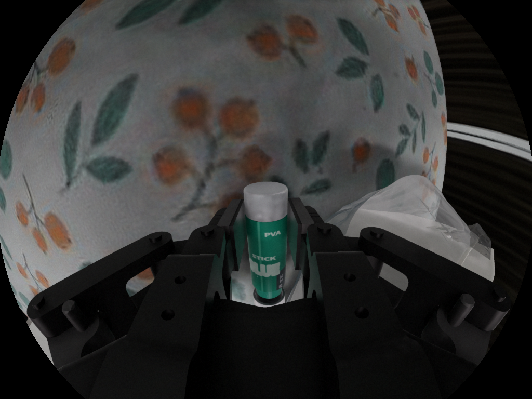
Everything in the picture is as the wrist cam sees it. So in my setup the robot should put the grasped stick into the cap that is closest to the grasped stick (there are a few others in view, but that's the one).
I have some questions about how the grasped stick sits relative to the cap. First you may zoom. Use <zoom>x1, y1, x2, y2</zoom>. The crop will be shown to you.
<zoom>210, 210, 340, 340</zoom>
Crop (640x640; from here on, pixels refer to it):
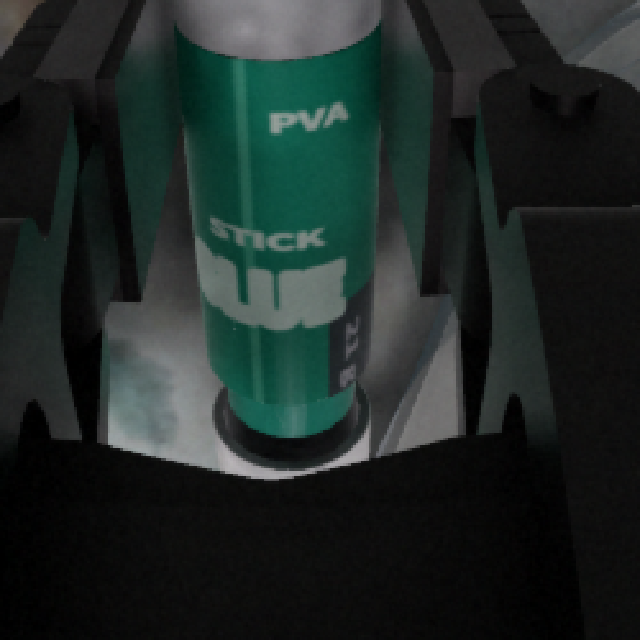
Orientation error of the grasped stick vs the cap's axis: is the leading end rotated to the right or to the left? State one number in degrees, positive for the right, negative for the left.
0
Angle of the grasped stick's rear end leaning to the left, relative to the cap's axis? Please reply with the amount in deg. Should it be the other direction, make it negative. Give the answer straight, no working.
0
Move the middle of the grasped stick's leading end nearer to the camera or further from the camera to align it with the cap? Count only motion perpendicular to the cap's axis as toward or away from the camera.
Nearer
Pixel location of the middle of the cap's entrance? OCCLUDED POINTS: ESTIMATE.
[291, 409]
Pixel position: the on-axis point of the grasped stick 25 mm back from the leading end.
[287, 272]
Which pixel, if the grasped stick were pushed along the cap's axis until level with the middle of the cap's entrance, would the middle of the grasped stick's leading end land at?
[291, 400]
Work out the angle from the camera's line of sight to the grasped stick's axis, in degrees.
41°
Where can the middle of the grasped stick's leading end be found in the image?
[290, 390]
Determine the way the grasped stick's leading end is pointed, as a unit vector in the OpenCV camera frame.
[0.03, 0.93, 0.37]
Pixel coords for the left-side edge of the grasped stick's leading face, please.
[227, 391]
